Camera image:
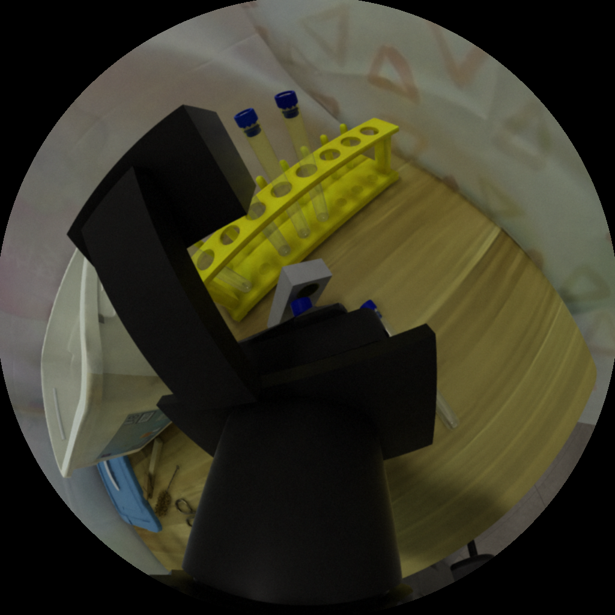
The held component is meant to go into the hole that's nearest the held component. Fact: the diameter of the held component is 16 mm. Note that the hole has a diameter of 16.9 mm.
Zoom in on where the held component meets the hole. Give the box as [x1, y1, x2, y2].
[250, 260, 350, 360]
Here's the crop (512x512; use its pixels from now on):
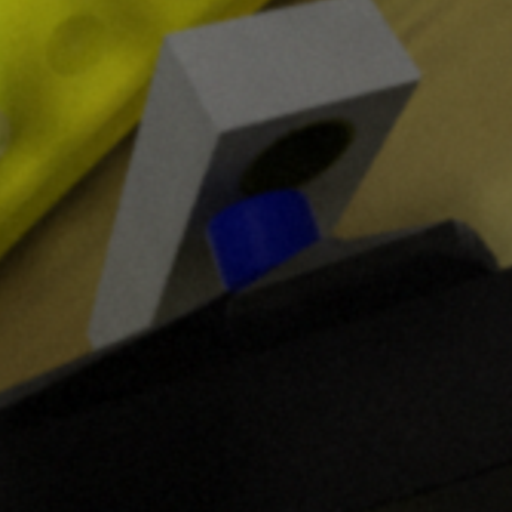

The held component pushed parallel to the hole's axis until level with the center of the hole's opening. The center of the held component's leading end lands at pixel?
[248, 196]

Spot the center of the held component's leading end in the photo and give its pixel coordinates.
[256, 211]

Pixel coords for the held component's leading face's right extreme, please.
[307, 192]

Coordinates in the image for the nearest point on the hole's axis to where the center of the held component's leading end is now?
[306, 174]

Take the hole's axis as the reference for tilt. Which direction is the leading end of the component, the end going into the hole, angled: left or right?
right

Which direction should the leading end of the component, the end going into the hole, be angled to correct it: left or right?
left

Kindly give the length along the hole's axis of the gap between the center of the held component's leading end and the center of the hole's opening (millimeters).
2.8 mm

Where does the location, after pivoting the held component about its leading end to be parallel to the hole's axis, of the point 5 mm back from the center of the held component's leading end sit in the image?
[271, 239]

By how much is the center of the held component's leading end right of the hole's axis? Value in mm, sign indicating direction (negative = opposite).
-9.0

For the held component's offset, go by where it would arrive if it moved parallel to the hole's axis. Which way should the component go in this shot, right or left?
It should go right.

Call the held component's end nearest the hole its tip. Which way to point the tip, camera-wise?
Away from the camera.

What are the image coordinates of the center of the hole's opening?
[297, 159]
